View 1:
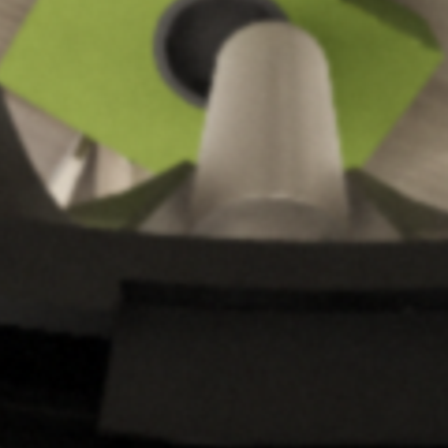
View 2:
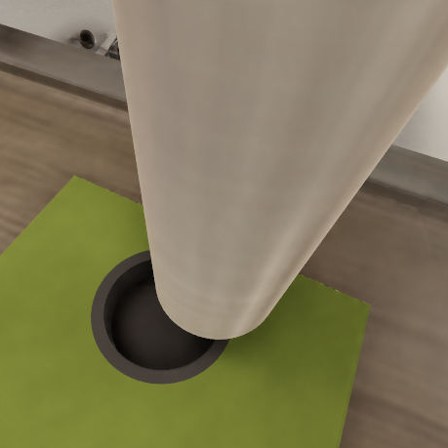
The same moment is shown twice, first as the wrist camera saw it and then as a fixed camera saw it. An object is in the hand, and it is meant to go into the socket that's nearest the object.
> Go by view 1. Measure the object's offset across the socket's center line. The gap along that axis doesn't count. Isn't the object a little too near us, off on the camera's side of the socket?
Yes

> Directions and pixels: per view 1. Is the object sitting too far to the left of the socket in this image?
No

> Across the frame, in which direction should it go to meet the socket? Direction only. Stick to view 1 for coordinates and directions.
left

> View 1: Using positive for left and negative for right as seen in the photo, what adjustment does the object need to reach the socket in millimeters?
+13 mm

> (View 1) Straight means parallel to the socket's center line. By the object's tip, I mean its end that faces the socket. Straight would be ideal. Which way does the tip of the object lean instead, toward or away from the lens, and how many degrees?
Away from the lens, 3°
